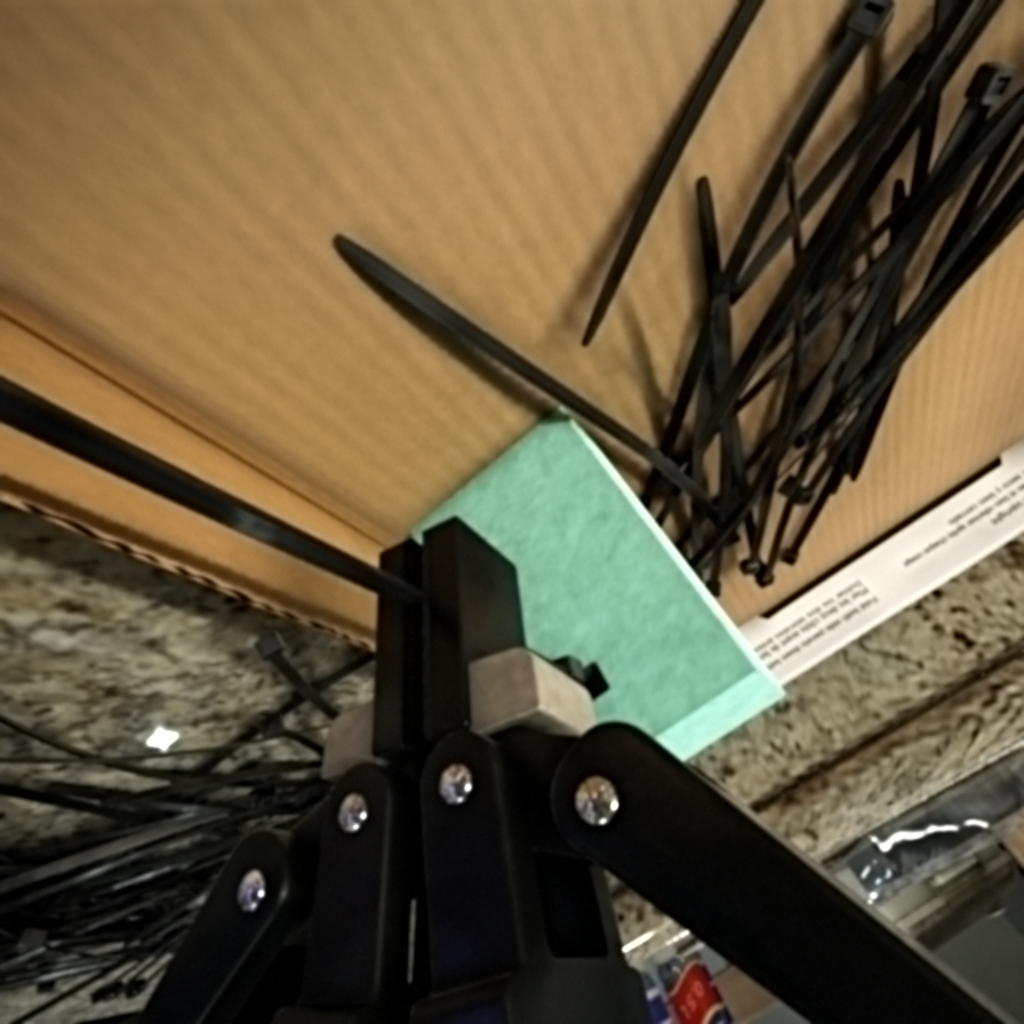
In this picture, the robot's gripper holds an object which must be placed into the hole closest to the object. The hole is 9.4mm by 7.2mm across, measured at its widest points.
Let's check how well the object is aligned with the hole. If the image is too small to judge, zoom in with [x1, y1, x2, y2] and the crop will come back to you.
[500, 580, 630, 710]
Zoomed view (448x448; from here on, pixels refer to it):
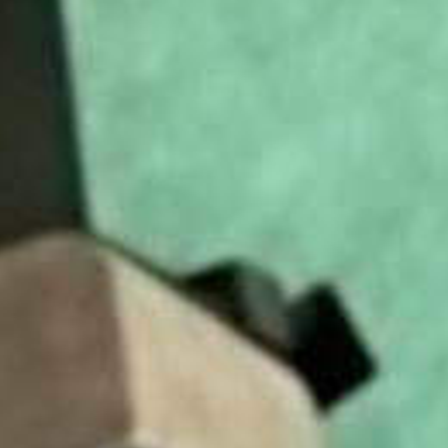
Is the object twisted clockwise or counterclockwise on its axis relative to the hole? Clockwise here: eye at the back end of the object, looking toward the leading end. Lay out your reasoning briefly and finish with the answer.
Across its leading end, its midline runs from [243, 301] to [257, 373]
Matched to the hole, that would run from [234, 306] to [266, 368]
So it's rolled about 16° clockwise
So: Clockwise
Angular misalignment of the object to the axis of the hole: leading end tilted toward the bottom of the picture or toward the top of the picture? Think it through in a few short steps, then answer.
Leading end at [250, 337]
10 mm back along its center line: [179, 298]
If it were straight, that would be at [181, 307]
The difference has a component of 7.7 px toward the top of the picture
At about 15.99 px/mm, that's 7.7 / 15.99 = 0.5 mm
Its back end leans asin(0.5 / 10) = 3° that way, so its leading end points toward the bottom of the picture
So: Down
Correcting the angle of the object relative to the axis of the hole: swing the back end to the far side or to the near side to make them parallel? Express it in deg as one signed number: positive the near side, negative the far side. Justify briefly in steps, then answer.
If it were straight, the object would be seen about 28° from end-on
It's seen about 31° from end-on
Its back end leans 31 - 28 = 3° to the far side, so its leading end points to the near side
So: 3
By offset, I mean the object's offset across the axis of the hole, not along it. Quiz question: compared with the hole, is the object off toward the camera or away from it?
Away from it
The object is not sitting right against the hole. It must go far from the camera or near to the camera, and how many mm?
Near to the camera, by 3.5 mm.
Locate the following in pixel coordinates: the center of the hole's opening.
[295, 366]
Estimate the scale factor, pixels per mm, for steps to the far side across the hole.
13.7
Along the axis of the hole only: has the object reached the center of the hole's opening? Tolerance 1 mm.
Yes
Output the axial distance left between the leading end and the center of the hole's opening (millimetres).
0.8 mm
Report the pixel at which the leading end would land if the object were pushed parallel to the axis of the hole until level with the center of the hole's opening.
[255, 339]
